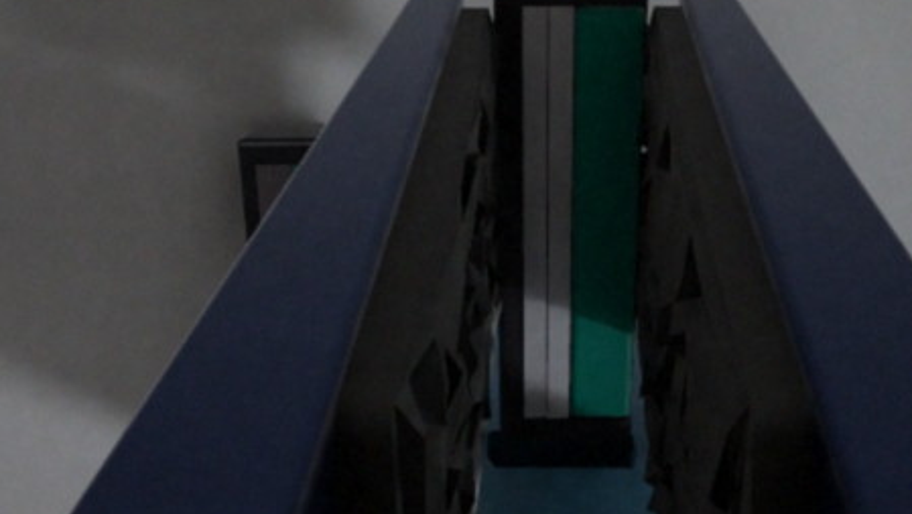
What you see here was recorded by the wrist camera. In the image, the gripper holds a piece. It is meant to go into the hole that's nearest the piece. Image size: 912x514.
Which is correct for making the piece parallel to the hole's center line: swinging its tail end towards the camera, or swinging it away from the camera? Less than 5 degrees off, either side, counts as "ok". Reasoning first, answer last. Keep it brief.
If it were straight, the piece would be seen about 60° from end-on
It's seen about 58° from end-on
Its tail end leans 60 - 58 = 2° towards the camera, so its leading end points away from the camera
So: ok
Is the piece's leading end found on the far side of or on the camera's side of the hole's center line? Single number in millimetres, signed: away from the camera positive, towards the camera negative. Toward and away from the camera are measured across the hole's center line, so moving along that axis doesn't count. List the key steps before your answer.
Leading end at [565, 431], hole at [560, 448]
Gap along the axis ≈ 0.3 mm
Pushed straight in, it lands at [565, 434]
Its miss has a component of 14.0 px away from the camera
Scale that way ≈ 6.13 px/mm
Offset = 14.0 / 6.13 = 2.3 mm
So: 2.3
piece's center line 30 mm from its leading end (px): [569, 80]
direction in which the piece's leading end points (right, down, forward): [0.02, 0.92, 0.38]
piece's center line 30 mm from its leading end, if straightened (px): [572, 77]
